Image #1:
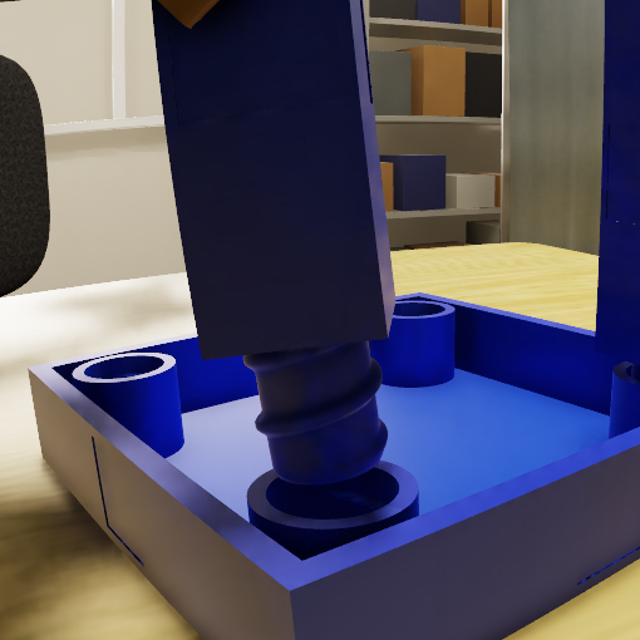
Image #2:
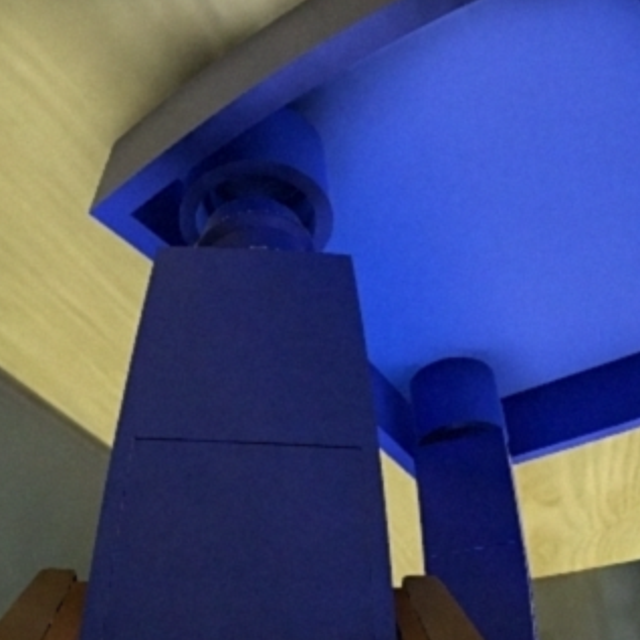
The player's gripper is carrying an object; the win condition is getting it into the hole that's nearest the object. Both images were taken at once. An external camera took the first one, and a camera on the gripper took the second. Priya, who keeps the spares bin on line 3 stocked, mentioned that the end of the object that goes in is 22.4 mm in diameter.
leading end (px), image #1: [329, 462]
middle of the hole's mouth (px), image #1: [332, 488]
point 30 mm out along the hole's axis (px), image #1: [324, 327]
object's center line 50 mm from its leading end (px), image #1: [287, 180]
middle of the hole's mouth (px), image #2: [256, 223]
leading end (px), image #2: [253, 238]
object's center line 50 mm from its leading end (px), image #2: [245, 439]
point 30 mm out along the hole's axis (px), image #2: [252, 330]
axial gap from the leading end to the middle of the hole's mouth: 5.4 mm
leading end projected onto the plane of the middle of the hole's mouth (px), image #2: [254, 222]
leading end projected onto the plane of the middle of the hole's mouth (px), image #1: [330, 489]
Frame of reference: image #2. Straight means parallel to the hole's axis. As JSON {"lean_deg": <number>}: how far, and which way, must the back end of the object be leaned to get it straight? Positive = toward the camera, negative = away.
{"lean_deg": -6}
